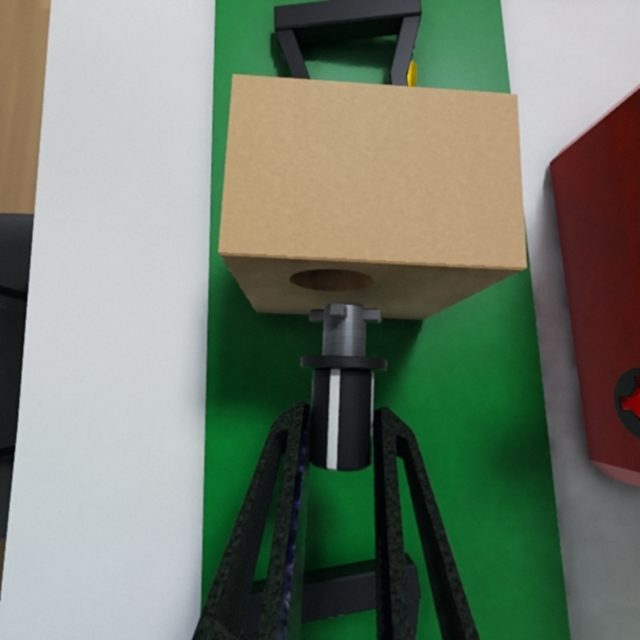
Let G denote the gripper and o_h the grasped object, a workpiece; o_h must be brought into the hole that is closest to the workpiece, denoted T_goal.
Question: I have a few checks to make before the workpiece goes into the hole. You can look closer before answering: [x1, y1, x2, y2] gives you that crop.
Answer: [200, 230, 520, 550]
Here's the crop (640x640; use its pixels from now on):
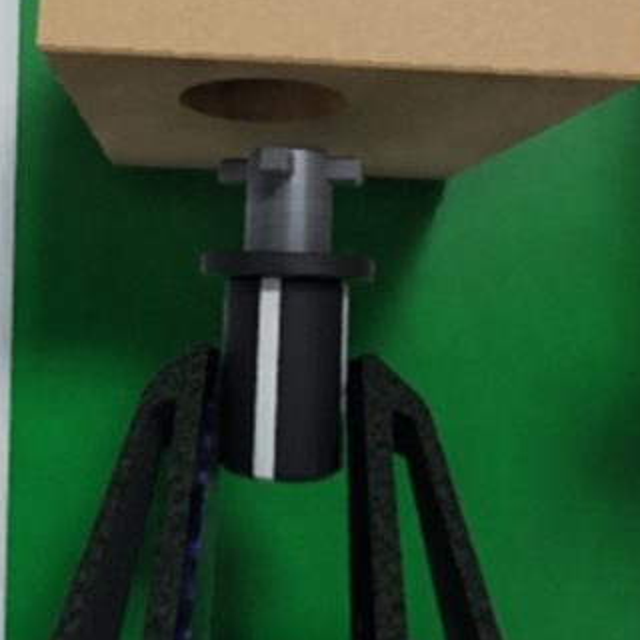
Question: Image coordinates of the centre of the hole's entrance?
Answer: (263,102)
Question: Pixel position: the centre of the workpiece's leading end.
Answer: (290,151)
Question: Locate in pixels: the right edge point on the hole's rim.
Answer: (348,104)
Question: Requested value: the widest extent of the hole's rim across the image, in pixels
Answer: 170 px
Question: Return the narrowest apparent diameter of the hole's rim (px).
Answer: 44 px
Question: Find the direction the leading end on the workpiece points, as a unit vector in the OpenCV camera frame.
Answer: [0.04, -0.99, 0.15]
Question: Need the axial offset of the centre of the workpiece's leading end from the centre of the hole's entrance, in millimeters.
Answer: 7.1 mm
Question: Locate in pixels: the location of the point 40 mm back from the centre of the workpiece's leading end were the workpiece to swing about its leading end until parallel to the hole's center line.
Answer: (283,439)
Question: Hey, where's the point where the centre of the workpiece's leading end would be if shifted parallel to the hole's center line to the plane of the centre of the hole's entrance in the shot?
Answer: (292,103)
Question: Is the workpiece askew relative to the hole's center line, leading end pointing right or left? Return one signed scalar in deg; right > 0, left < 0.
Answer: 0.5
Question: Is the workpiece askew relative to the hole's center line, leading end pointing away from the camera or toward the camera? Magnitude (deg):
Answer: toward, 0.4 deg
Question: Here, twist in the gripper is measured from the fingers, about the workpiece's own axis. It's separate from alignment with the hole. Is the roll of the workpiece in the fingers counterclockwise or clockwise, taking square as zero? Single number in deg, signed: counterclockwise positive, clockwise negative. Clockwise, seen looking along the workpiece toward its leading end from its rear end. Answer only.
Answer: -33.2
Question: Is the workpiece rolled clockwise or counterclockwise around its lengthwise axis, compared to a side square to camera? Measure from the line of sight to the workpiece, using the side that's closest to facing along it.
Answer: clockwise
